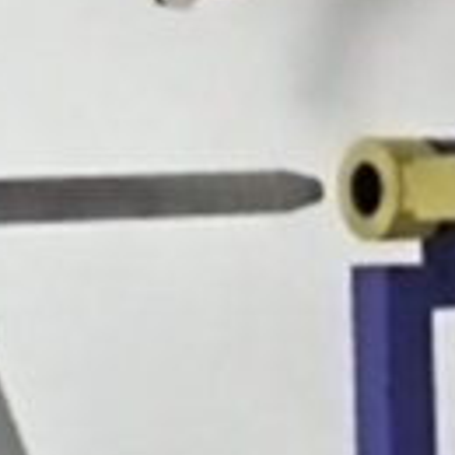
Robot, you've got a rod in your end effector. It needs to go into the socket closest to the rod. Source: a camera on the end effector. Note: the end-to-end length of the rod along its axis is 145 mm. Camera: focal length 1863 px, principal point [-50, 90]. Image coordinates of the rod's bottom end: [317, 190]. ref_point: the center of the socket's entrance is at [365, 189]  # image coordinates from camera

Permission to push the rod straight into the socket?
Not yet. Move the rod 1.7 mm nearer to the camera. Then slide it straight in.
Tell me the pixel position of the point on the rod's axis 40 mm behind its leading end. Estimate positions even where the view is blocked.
[45, 200]
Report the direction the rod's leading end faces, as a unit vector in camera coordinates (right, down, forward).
[0.92, -0.01, 0.39]
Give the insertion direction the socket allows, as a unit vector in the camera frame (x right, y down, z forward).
[0.92, 0.00, 0.40]
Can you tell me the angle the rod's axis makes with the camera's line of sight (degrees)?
56°
